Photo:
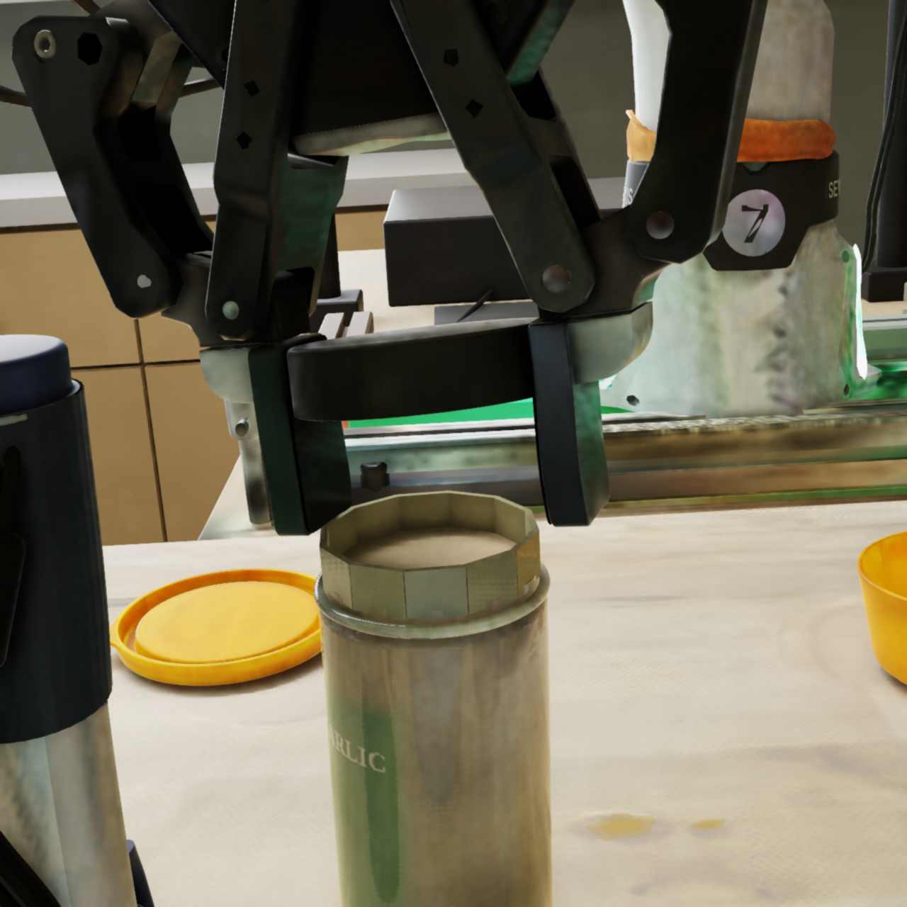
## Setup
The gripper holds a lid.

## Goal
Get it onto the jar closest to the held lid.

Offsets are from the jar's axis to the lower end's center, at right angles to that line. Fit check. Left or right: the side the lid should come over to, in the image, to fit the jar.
Left

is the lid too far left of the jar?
no

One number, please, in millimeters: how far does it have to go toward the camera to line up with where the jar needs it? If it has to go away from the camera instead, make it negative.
-4.9 mm

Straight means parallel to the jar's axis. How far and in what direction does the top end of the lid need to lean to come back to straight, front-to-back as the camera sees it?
10° toward the camera

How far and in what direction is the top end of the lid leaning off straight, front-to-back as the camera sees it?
10° away from the camera

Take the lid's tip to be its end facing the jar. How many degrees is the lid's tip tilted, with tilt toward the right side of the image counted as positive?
4°

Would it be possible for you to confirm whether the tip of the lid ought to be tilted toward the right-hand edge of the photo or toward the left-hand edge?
It ought to be tilted toward the left-hand edge.
